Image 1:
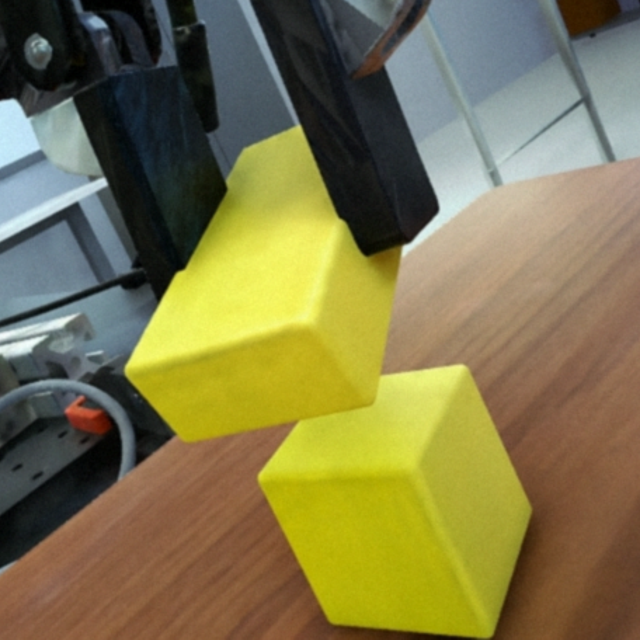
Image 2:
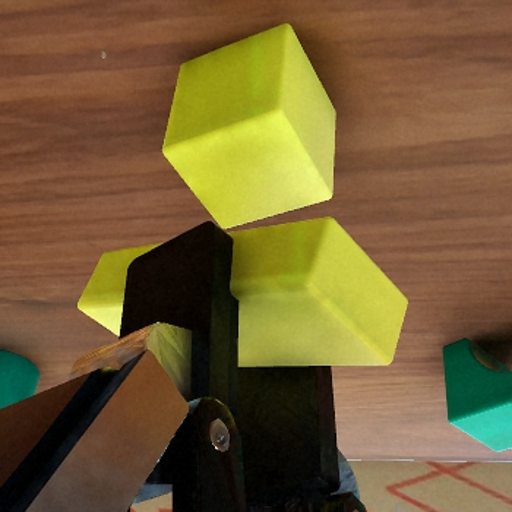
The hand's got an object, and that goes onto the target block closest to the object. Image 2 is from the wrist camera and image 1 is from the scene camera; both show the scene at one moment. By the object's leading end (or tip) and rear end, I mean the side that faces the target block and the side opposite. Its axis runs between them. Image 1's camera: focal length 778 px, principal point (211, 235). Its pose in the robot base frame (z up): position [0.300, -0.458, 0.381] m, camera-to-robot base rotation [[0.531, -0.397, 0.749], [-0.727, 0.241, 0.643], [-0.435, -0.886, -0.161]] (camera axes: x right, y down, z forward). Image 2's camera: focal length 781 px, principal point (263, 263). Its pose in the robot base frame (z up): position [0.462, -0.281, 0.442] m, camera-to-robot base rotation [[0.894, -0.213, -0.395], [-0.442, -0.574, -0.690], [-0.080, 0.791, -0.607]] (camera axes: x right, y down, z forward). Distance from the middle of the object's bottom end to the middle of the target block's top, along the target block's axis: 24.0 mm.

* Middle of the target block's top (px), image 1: (361, 417)
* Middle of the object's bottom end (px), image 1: (318, 282)
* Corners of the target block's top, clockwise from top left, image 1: (326, 379), (471, 358), (410, 469), (249, 478)
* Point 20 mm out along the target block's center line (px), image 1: (310, 310)
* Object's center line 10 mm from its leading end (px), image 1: (286, 233)
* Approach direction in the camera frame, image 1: [0.44, 0.89, 0.16]
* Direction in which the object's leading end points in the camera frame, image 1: [0.52, 0.77, 0.37]
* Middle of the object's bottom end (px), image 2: (246, 272)
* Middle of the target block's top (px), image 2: (248, 177)
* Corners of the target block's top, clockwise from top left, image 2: (156, 150), (281, 111), (336, 202), (221, 232)
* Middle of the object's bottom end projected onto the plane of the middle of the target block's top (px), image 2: (257, 186)
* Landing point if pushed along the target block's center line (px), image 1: (380, 414)

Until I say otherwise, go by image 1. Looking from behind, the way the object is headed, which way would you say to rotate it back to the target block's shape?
Clockwise.

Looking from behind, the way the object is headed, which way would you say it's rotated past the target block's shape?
Counterclockwise.

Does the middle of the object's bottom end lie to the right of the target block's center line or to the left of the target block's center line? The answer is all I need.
Right

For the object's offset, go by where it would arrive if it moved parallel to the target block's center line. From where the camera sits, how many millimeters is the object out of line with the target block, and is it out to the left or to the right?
2.9 mm, to the right

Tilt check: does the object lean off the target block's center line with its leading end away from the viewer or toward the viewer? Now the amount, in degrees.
Away, 13°

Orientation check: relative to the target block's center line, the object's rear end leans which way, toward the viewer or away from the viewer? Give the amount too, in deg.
Toward, 13°

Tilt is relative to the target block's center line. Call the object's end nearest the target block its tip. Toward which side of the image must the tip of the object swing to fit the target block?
Left

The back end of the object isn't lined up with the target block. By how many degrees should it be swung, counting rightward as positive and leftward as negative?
+6°

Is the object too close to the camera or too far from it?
Too close

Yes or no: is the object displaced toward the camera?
Yes
